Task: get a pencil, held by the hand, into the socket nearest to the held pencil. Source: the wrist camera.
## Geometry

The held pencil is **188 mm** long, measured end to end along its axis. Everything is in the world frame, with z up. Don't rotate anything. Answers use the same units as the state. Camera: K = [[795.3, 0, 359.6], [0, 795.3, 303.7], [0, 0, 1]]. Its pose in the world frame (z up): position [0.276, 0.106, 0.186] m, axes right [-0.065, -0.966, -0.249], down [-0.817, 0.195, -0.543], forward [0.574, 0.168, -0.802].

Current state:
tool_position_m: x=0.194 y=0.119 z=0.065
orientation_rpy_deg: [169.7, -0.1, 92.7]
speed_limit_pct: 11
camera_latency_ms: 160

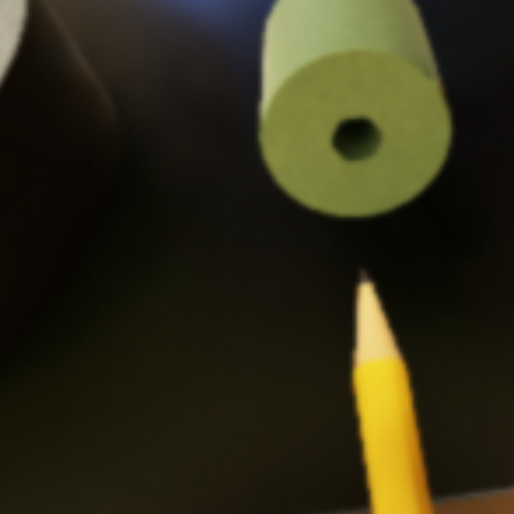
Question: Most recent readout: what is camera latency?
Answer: 160 ms
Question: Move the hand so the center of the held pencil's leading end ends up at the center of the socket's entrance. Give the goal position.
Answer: x=0.227 y=0.119 z=0.061
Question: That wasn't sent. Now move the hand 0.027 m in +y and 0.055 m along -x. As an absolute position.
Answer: x=0.139 y=0.146 z=0.065
